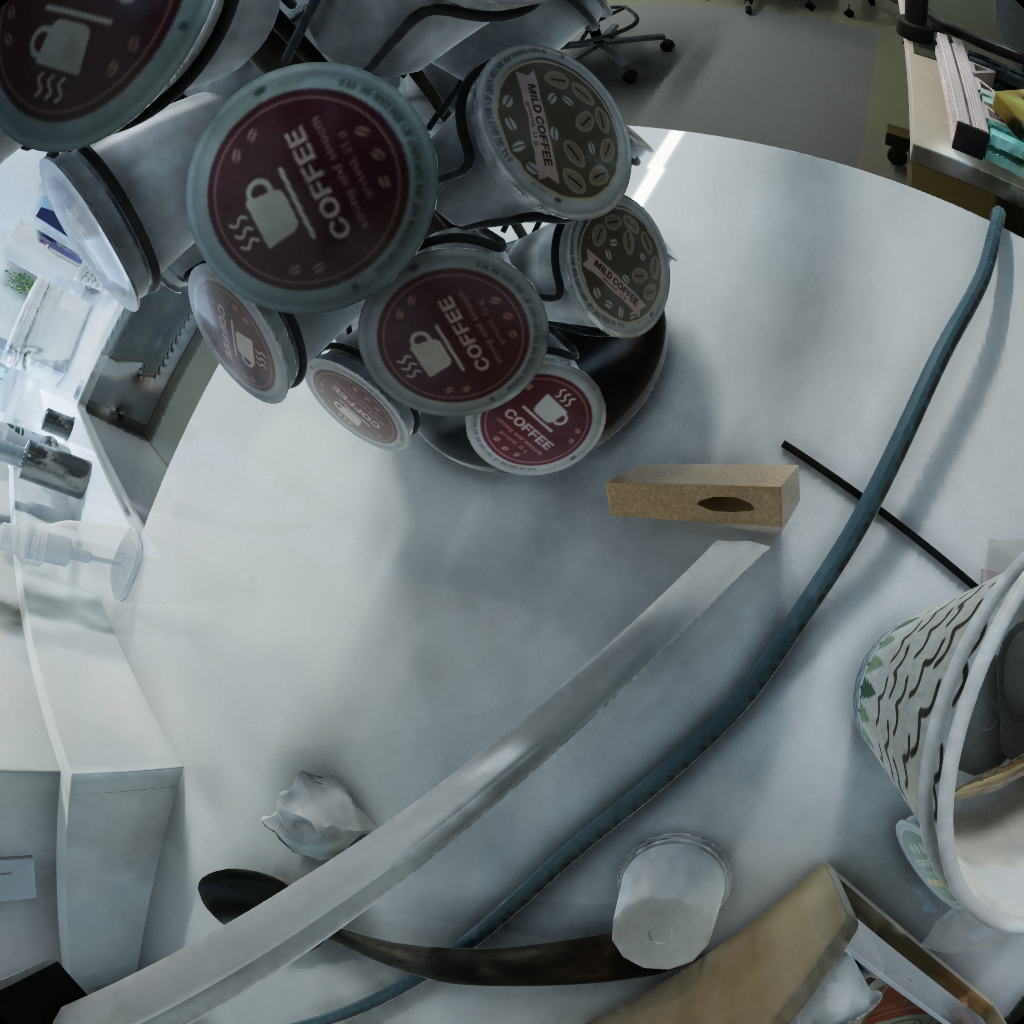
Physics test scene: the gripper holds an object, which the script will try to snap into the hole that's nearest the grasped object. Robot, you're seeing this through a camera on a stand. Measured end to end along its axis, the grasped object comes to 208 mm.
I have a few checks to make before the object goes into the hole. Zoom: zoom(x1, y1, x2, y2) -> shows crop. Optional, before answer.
zoom(600, 450, 790, 640)
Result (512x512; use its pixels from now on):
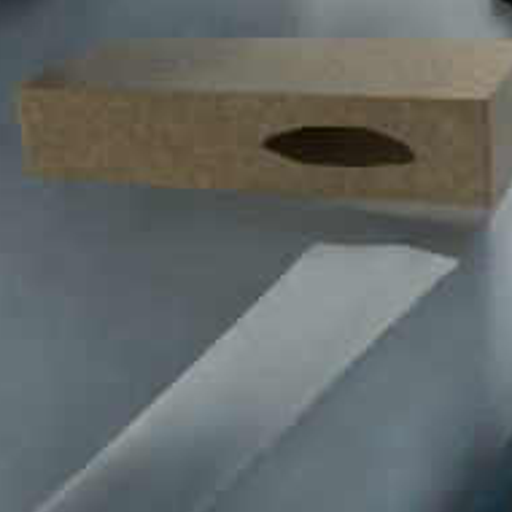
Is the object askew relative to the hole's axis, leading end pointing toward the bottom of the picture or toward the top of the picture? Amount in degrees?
Down, 3 degrees
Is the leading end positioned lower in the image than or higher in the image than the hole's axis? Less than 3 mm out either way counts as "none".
Lower
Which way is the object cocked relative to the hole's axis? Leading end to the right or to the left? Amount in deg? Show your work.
Leading end at (386, 248)
50 mm back along its center line: (208, 471)
If it were straight, that would be at (172, 486)
The difference has a component of 32.4 px to the right
At about 12.7 px/mm, that's 32.4 / 12.7 = 2.6 mm
Its rear end leans asin(2.6 / 50) = 3° that way, so its leading end points to the left
=> Left, 3 degrees
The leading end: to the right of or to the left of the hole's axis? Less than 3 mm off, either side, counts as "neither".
Right
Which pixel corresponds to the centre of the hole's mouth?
(336, 146)
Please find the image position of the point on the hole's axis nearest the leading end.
(329, 152)
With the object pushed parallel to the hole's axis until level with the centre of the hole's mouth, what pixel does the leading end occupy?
(393, 241)
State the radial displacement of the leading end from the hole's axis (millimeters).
11.8 mm
